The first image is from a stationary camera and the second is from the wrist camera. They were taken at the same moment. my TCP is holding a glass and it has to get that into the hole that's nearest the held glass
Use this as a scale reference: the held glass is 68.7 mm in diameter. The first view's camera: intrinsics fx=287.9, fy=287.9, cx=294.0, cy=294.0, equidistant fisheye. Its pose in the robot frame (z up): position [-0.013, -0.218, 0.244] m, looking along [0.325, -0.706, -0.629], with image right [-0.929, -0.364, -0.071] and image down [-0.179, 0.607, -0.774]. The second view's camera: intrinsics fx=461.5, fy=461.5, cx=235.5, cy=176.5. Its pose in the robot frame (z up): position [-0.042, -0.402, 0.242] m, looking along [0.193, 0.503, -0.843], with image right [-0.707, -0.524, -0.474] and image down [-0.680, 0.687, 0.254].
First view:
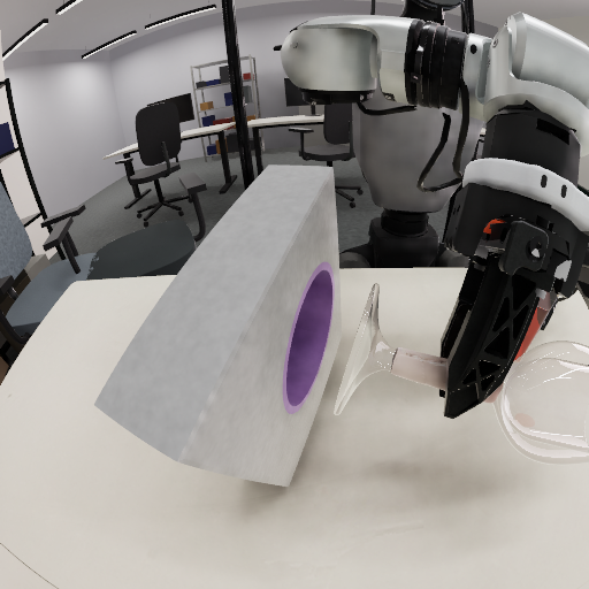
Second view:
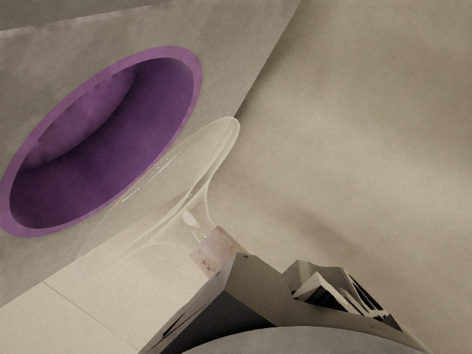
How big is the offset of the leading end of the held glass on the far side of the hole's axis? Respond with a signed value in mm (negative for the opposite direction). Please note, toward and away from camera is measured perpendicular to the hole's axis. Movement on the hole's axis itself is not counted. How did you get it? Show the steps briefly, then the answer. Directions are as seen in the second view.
The second view: leading end at (160, 197), hole at (112, 148)
The first view: leading end at (356, 349), hole at (313, 339)
Let g be the gap along the axis, d the offset away from the second view's camera, and s the offset to the right in the second view
s ≈ -0.1 mm
In the second view it looks 20.8 mm out along the axis: 0.91 g + 0.41 d = 20.8
In the first view it looks 0.2 mm across the axis (down is positive): 0.98 d - 0.18 s = 0.2
Solving: g = 22.8 mm, d = 0.2 mm
=> 0.2
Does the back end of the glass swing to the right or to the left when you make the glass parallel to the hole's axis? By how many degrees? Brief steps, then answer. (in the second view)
Leading end at (160, 197)
20 mm back along its center line: (205, 241)
If it were straight, that would be at (204, 241)
The difference has a component of 0.9 px to the right
At about 3.27 px/mm, that's 0.9 / 3.27 = 0.3 mm
Its back end leans asin(0.3 / 20) = 1° that way, so its leading end points to the left
=> left, 1 degree
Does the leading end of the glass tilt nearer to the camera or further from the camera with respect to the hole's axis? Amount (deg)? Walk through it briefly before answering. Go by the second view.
If it were straight, the glass would be seen about 74° from end-on
It's seen about 79° from end-on
Its back end leans 79 - 74 = 5° further from the camera, so its leading end points nearer to the camera
=> nearer, 5 degrees
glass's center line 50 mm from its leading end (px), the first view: (449, 375)
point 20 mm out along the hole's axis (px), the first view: (351, 347)
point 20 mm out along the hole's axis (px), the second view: (154, 190)
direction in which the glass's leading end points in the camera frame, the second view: [-0.72, -0.69, 0.11]
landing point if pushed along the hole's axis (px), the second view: (112, 148)
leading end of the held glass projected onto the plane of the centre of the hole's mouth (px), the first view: (313, 339)
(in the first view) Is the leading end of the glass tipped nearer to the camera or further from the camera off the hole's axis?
nearer
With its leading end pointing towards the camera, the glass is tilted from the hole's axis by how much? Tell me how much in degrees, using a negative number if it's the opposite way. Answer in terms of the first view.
2
